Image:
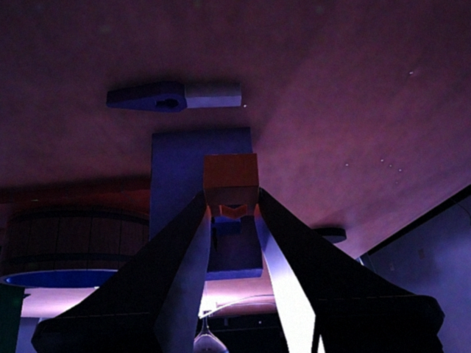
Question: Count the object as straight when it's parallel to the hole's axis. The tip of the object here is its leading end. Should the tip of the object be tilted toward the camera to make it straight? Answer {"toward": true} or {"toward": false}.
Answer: {"toward": false}

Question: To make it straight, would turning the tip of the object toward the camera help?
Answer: No

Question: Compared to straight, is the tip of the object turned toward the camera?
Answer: Yes

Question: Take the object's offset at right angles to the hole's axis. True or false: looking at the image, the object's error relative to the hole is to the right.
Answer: True

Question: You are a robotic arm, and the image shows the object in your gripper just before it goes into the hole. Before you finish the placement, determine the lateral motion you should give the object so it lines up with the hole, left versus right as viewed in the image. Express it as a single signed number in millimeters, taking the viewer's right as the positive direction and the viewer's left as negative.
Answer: -8.8 mm
